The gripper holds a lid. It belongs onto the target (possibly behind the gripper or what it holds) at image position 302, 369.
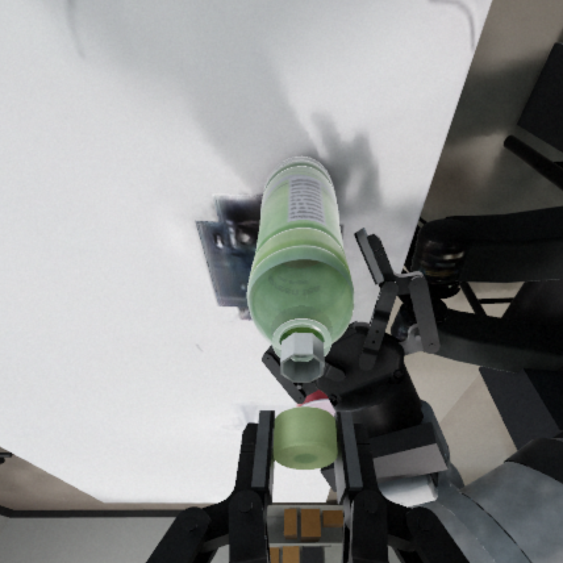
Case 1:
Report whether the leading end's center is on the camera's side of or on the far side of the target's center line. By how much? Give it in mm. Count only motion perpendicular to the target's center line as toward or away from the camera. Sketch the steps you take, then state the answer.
Leading end at (304, 423), target at (302, 369)
Gap along the axis ≈ 28.6 mm
Pushed straight on, it lands at (304, 377)
Its miss has a component of 8.4 px away from the camera
Scale that way ≈ 1.26 px/mm
Offset = 8.4 / 1.26 = 6.7 mm
Answer: 6.7 mm to the far side
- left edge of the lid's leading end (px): (274, 423)
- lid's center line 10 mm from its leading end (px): (305, 442)
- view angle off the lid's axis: 59°
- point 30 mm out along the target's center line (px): (303, 418)
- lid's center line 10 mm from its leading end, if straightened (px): (305, 442)
